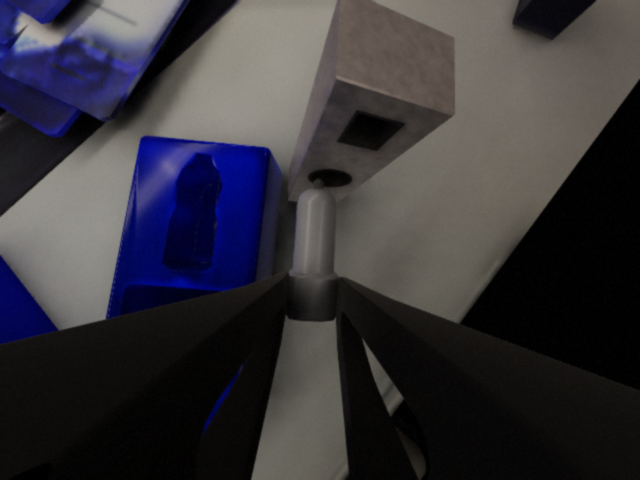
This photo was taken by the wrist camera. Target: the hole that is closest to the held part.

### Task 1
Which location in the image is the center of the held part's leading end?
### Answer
[318, 178]

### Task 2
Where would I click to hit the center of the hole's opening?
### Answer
[329, 179]

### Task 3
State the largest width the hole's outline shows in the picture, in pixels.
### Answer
38 px

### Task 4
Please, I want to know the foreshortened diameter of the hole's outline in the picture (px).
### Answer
16 px

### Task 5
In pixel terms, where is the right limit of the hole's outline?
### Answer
[349, 180]

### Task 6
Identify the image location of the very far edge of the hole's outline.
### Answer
[329, 186]

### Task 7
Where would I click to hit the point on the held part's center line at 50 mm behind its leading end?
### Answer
[312, 288]

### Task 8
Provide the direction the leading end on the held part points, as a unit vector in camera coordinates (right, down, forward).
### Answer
[0.06, -1.00, 0.02]

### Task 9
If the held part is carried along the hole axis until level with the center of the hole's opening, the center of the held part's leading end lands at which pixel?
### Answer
[319, 171]

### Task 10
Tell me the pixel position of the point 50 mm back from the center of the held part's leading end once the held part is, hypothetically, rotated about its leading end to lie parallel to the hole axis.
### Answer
[311, 290]

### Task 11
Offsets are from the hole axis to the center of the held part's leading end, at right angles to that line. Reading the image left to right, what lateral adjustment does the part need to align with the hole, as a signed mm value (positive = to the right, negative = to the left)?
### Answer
+5.3 mm

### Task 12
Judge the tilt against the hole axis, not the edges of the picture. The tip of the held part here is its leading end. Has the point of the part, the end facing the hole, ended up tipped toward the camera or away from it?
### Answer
Toward the camera

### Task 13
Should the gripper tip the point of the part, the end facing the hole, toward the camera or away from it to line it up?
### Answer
Away from it

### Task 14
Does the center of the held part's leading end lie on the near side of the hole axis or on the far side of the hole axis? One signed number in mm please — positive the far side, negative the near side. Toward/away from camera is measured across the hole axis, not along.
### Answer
-7.5
